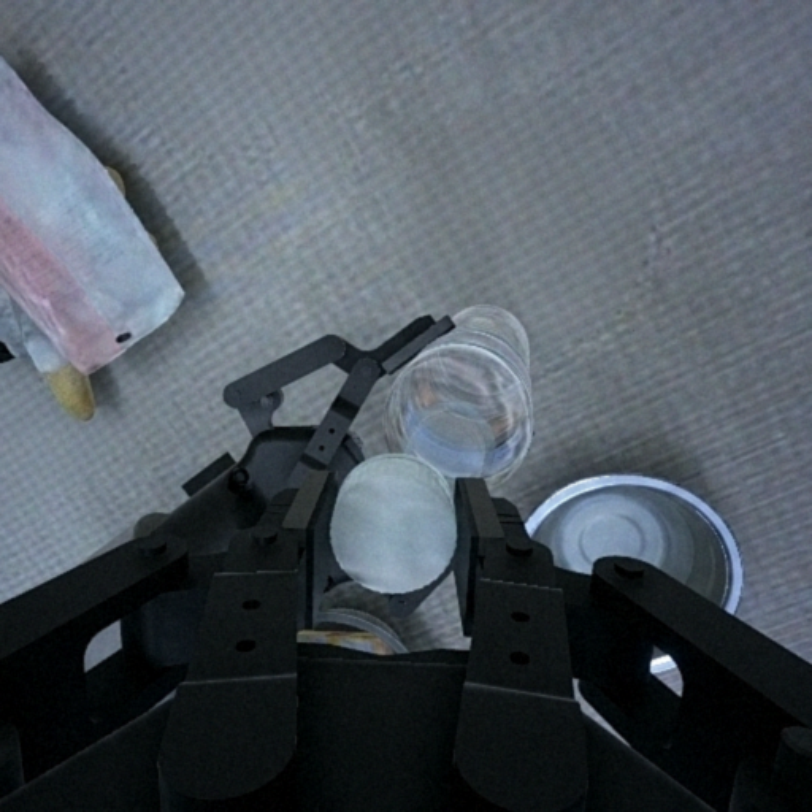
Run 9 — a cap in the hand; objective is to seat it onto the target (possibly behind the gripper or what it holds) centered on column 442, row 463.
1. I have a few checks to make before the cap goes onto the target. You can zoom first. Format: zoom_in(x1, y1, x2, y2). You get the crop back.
zoom_in(310, 410, 520, 620)
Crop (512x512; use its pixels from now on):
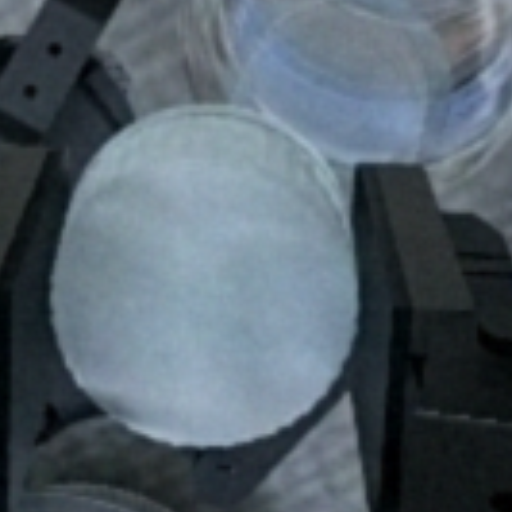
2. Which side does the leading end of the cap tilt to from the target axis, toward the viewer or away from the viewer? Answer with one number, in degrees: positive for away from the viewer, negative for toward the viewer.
+6
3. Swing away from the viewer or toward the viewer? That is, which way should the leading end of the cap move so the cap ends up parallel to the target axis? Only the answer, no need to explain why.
Toward
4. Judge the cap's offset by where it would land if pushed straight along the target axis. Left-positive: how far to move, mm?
-7.4 mm
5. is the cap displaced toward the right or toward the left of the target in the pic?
toward the left
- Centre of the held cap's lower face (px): [208, 243]
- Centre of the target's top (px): [322, 129]
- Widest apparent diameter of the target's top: 195 px
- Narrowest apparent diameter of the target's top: 180 px
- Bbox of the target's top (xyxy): [227, 35, 420, 219]
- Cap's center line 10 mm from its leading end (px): [204, 281]
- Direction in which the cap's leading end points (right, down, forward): [0.02, -0.21, 0.98]
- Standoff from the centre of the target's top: 37.5 mm
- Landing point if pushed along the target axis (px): [264, 121]
